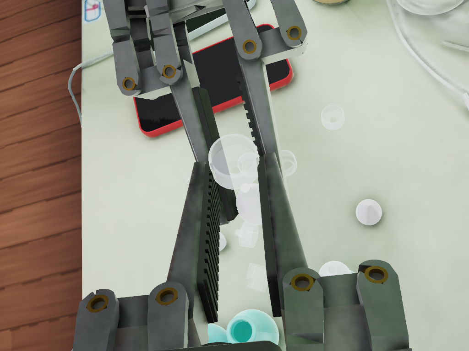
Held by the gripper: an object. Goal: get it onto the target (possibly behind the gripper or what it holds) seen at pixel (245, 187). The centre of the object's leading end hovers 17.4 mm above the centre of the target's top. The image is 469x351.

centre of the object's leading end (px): [236, 172]
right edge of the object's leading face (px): [243, 172]
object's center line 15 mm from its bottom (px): [233, 157]
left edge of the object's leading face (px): [230, 173]
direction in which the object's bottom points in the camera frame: [0.08, 0.39, 0.91]
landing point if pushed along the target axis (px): [246, 187]
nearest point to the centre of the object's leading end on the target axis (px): [235, 172]
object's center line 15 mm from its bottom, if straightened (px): [226, 157]
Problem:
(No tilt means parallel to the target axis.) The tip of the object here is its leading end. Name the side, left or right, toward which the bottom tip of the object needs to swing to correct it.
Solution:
right
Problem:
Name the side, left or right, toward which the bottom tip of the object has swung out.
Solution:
left
